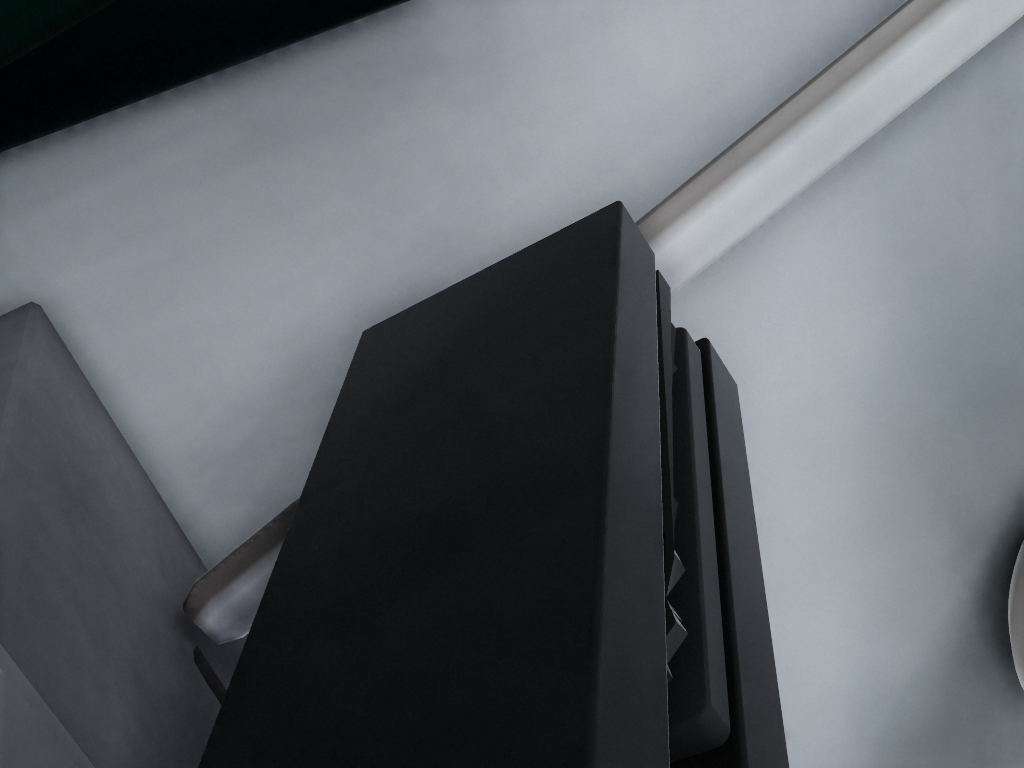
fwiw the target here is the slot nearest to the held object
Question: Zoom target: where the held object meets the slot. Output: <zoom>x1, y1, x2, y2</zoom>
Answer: <zoom>0, 398, 370, 768</zoom>
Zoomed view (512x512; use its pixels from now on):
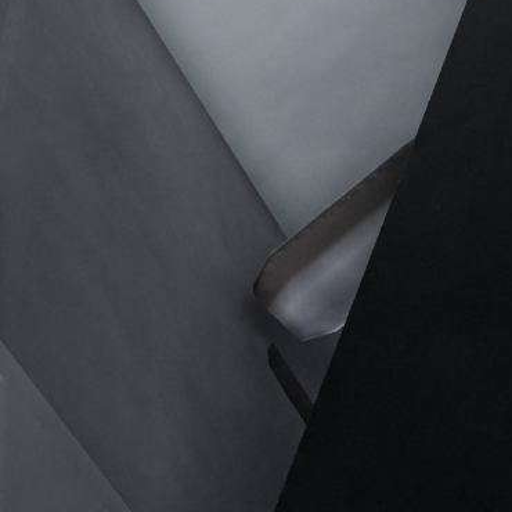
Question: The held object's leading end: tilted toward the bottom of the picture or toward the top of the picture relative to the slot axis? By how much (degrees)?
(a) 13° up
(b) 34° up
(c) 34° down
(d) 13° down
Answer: d
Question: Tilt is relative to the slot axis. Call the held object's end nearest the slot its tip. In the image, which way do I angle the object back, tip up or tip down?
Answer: Tip up
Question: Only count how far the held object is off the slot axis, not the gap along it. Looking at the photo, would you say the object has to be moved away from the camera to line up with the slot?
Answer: Yes
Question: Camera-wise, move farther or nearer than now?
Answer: Farther
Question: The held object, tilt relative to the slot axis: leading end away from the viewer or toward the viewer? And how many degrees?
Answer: Away, 2°
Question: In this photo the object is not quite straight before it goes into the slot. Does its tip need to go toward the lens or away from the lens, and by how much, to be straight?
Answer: Toward the lens, 2°
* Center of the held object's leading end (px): (276, 309)
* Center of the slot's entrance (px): (298, 396)
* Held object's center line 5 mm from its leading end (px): (333, 263)
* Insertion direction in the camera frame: [-0.89, 0.44, -0.09]
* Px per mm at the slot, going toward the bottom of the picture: 14.0
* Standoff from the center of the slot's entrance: 2 mm
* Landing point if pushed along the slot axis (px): (248, 323)
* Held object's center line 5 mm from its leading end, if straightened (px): (342, 277)
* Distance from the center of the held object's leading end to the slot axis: 7 mm
